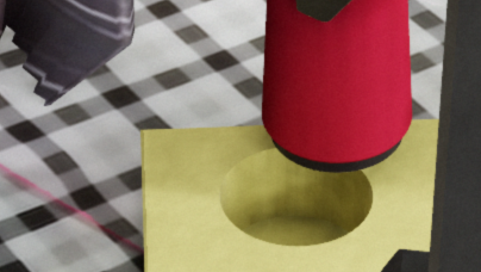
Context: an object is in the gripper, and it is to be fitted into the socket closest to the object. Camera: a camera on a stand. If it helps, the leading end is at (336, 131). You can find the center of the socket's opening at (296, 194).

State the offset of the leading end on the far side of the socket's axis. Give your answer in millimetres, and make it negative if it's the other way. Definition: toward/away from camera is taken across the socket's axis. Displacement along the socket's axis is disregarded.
20.0
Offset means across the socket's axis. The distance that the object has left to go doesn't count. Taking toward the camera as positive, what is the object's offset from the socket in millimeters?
-20.0 mm
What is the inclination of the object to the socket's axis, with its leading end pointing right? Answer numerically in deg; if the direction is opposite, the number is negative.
1
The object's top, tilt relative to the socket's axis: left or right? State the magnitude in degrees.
left, 1°
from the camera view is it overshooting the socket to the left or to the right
to the right
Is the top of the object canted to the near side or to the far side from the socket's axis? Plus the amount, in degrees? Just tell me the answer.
0°
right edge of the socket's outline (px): (373, 196)
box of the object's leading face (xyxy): [270, 90, 403, 174]
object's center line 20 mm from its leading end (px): (337, 84)
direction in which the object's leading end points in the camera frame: [-0.01, 0.77, 0.64]
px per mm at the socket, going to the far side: 2.0
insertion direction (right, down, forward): [-0.03, 0.77, 0.63]
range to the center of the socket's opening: 67.7 cm
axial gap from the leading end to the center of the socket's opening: 11.2 mm
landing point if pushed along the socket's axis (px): (336, 157)
